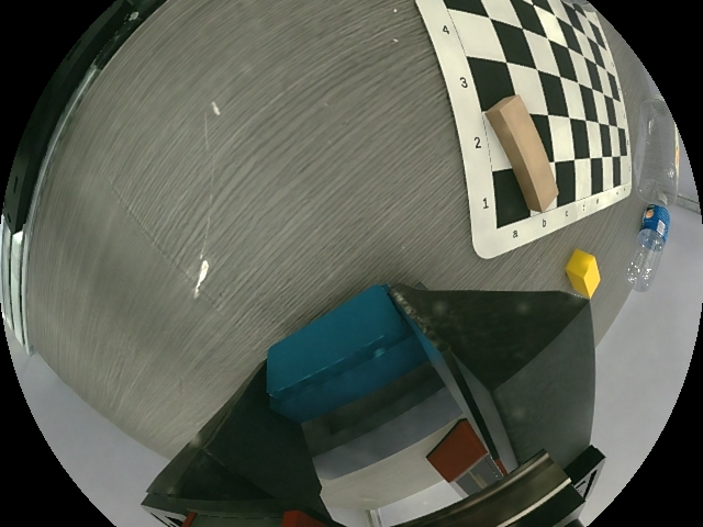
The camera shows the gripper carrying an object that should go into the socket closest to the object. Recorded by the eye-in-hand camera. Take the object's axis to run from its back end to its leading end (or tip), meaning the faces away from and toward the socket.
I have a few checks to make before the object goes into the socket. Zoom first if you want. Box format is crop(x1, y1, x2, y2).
crop(270, 287, 510, 527)
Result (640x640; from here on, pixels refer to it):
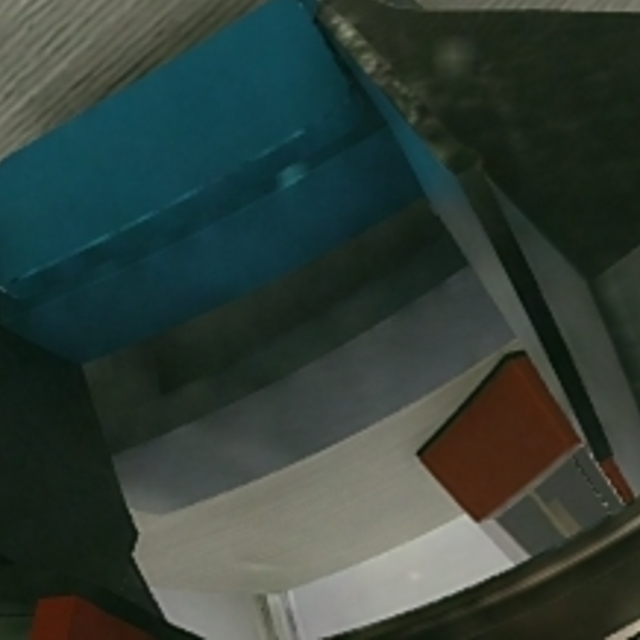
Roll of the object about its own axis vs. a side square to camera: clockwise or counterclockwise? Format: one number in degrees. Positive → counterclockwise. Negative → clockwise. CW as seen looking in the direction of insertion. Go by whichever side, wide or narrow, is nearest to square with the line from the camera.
-23
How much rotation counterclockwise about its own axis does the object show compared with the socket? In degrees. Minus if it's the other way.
-1
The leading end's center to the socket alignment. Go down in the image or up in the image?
down
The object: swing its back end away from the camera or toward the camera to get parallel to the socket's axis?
away
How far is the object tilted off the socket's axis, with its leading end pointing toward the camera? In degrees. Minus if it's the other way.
-9
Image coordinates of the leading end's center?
(223, 216)
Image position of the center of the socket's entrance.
(246, 267)
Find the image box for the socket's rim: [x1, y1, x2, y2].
[103, 109, 445, 416]
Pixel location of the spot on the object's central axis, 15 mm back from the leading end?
(175, 172)
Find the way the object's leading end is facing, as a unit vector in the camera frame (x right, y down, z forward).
[0.48, 0.72, 0.50]
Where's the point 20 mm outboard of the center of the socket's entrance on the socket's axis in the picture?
(176, 214)
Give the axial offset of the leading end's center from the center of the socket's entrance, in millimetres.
12.9 mm
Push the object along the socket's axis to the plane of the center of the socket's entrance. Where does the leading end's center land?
(265, 250)
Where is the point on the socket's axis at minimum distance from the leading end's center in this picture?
(203, 234)
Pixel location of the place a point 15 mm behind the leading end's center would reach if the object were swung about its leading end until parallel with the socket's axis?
(166, 168)
